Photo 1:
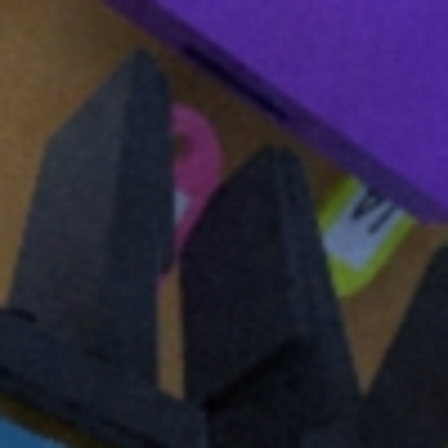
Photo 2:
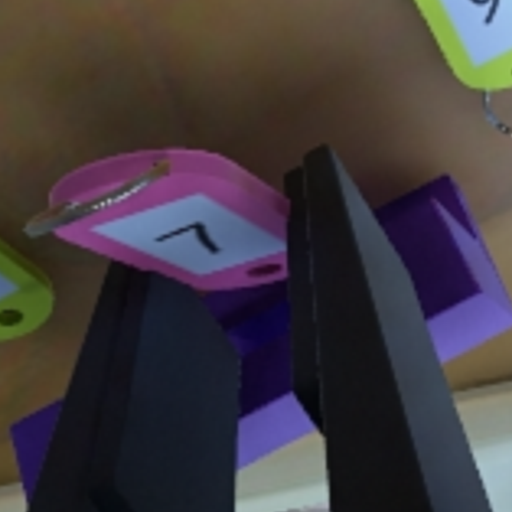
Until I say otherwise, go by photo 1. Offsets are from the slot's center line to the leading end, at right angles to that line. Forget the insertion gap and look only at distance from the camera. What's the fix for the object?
Move it toward the camera.
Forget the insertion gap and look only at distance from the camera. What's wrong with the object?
Too far from the camera.
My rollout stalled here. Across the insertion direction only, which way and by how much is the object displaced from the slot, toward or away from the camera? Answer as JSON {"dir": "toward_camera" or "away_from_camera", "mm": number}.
{"dir": "away_from_camera", "mm": 3}
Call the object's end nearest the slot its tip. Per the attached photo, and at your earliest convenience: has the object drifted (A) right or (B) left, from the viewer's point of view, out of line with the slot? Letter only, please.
B
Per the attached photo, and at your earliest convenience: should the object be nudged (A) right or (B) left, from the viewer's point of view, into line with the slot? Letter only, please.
A
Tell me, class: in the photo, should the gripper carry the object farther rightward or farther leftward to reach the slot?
It should carry it farther rightward.
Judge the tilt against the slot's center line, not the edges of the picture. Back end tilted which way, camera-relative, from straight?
Away from the camera.
